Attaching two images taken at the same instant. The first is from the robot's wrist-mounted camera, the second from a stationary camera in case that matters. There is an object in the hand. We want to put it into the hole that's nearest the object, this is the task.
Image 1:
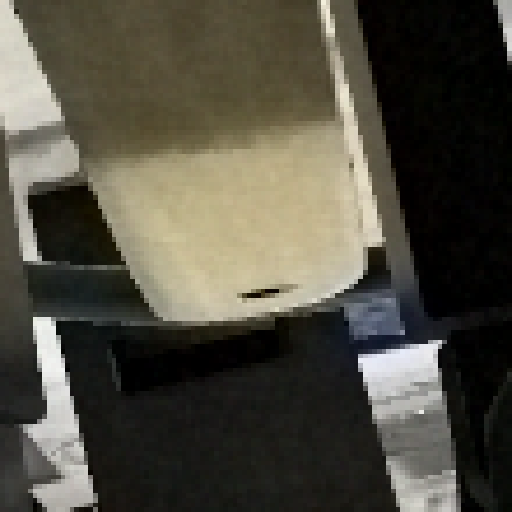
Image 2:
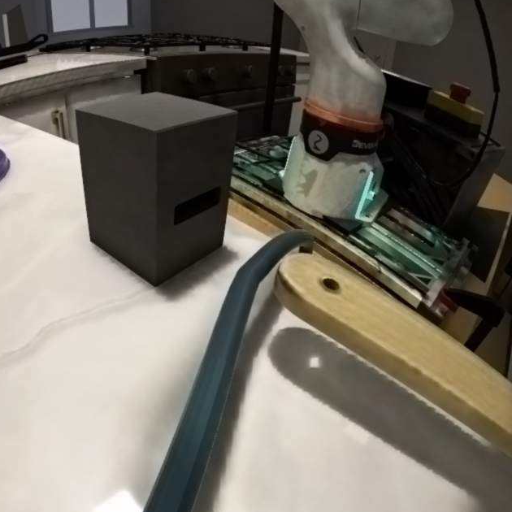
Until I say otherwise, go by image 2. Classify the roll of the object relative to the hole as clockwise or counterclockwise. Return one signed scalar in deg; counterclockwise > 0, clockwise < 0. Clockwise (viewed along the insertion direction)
-3
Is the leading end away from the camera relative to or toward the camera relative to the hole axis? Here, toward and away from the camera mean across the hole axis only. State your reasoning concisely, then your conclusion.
Leading end at x=280, y=267, hole at x=198, y=204
Gap along the axis ≈ 46.4 mm
Pushed straight in, it lands at x=183, y=213
Its miss has a component of 9.6 px toward the camera
Scale that way ≈ 1.37 px/mm
Offset = 9.6 / 1.37 = 7.0 mm
Answer: toward
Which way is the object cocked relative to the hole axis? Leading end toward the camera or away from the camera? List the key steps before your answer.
If it were straight, the object would be seen about 72° from end-on
It's seen about 77° from end-on
Its rear end leans 77 - 72 = 5° away from the camera, so its leading end points toward the camera
Answer: toward
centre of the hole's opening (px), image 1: x=200, y=348
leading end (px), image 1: x=260, y=286
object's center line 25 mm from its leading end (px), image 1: x=250, y=253
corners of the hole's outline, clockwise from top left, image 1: x=105, y=341, x=280, y=299, x=294, y=353, x=118, y=395
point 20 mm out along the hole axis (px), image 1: x=199, y=331
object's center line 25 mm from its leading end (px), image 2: x=342, y=303
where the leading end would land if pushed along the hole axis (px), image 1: x=254, y=330
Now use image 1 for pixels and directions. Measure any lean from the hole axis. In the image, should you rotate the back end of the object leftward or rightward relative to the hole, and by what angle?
Rightward, 4°
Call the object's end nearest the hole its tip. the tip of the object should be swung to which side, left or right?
left
